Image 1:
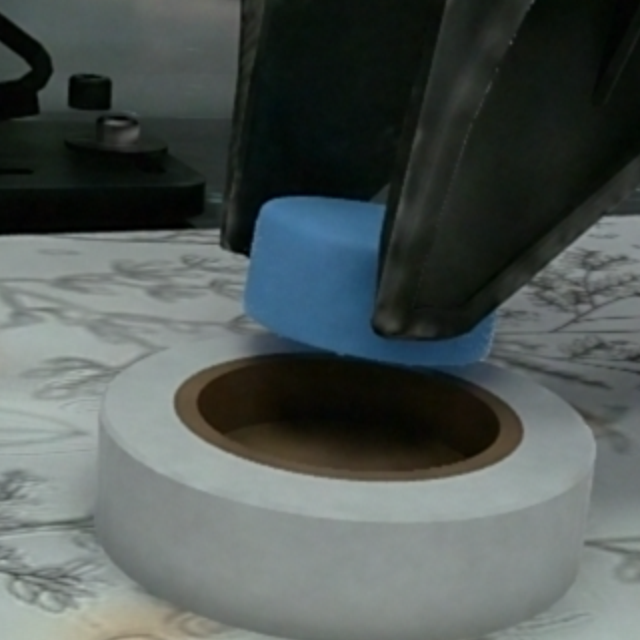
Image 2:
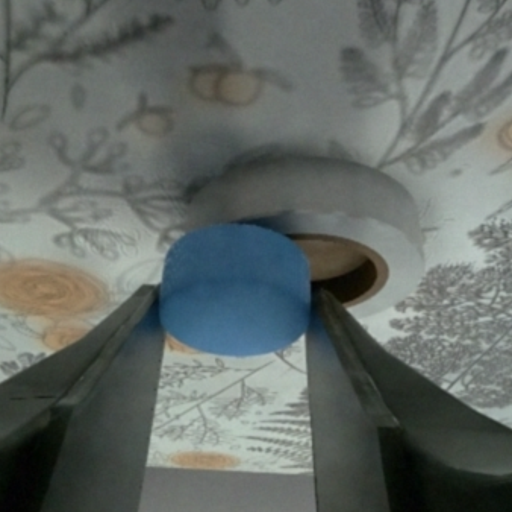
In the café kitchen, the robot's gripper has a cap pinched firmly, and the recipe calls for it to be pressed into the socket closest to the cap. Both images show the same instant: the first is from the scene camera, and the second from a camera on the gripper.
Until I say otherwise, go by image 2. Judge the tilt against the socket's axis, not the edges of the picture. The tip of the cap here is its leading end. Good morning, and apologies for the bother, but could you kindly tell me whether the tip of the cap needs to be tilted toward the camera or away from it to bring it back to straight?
Toward
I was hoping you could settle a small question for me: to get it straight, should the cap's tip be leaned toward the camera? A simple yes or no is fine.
Yes
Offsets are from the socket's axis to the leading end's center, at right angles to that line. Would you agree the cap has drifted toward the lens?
Yes
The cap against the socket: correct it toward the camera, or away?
away
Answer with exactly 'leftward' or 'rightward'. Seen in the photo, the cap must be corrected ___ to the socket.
rightward
